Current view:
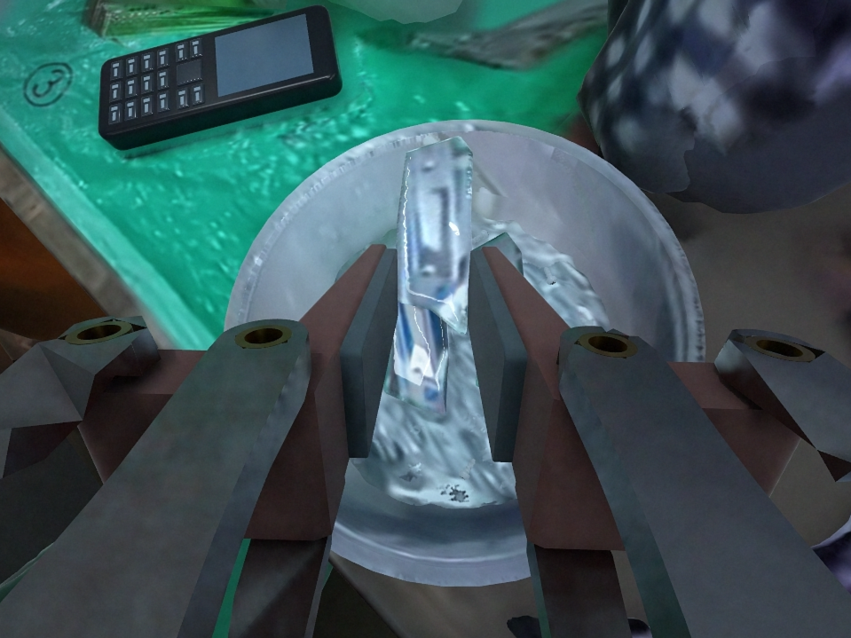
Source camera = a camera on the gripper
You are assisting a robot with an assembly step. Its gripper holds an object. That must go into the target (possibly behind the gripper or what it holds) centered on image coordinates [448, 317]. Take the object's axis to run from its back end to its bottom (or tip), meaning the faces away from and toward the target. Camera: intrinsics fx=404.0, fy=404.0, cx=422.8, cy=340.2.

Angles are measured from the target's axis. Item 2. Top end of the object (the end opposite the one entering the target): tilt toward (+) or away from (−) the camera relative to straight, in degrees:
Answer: 3°

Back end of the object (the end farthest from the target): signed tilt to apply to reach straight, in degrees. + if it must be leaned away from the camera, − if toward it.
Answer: 3°

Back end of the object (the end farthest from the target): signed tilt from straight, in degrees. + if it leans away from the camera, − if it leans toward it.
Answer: -3°

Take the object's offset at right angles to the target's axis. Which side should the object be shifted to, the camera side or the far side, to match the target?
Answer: The camera side, 25 mm.

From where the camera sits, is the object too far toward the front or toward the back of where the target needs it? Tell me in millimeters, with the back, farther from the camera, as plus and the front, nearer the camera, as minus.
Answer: +25 mm

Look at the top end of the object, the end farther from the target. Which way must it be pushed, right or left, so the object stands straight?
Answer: Left

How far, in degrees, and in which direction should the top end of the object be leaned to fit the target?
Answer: 6° to the left
